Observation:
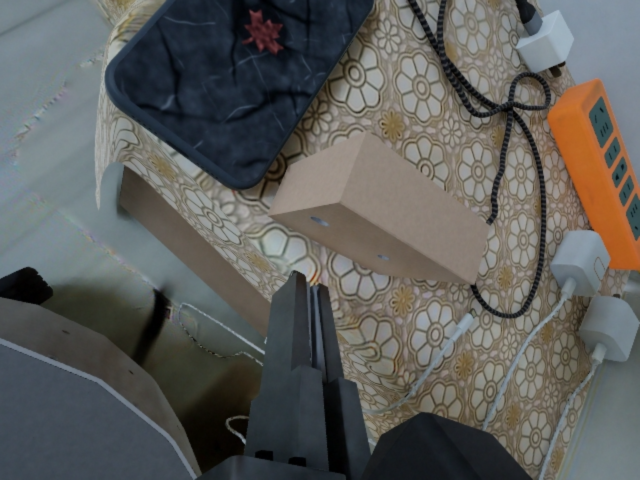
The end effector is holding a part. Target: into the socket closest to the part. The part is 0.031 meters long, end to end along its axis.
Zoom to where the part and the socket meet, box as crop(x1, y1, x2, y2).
crop(240, 190, 360, 310)
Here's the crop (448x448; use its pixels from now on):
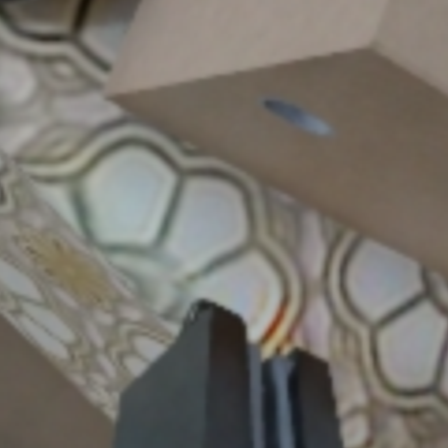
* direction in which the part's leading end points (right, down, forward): [0.37, -0.90, 0.23]

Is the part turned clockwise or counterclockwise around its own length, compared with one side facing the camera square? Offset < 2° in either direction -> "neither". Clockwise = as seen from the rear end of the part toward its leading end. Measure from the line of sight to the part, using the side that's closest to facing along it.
clockwise

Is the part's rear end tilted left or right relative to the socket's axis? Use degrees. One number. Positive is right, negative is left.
-1

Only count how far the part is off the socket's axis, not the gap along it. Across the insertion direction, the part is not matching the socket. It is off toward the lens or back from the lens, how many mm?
Toward the lens, 3.5 mm.
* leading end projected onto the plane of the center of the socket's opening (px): [300, 109]
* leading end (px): [221, 306]
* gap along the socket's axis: 24.1 mm
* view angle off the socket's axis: 74°
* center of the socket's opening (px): [296, 116]
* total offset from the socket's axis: 3.5 mm
